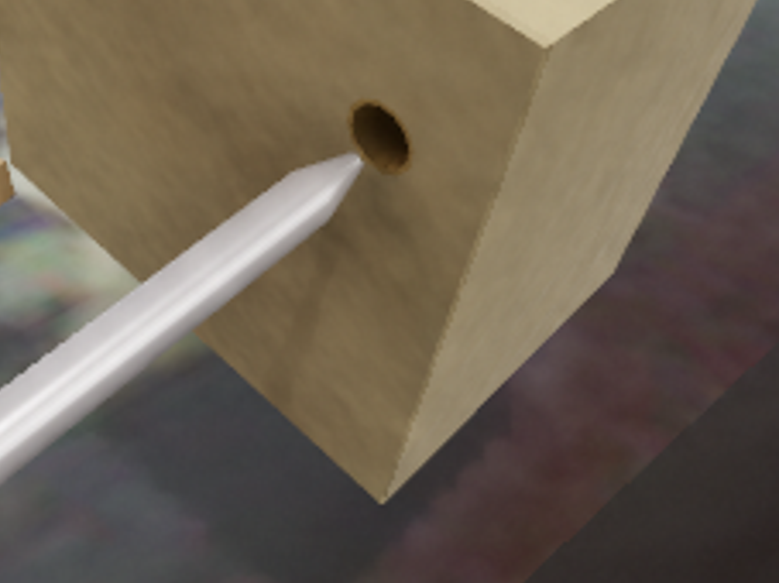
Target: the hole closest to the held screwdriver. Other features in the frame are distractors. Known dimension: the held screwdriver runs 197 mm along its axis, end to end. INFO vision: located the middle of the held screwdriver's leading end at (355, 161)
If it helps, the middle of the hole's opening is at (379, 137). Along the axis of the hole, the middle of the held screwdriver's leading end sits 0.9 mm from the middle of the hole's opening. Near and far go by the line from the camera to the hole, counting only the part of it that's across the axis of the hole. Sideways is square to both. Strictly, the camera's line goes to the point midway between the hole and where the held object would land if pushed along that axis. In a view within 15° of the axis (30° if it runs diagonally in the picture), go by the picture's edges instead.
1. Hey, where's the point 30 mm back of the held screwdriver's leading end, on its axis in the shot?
(77, 375)

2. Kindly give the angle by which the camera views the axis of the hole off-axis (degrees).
52°

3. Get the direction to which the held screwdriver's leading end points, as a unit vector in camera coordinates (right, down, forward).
[0.66, -0.52, 0.55]

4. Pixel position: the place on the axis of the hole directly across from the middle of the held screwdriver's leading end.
(373, 142)

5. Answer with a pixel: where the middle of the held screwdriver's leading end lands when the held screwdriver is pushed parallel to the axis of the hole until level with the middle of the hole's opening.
(361, 156)

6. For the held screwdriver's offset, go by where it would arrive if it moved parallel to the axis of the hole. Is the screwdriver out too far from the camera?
Yes

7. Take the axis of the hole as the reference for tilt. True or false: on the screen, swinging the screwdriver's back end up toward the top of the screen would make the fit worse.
False

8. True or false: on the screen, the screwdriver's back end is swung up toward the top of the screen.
False

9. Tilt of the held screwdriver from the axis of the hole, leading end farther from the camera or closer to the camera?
closer
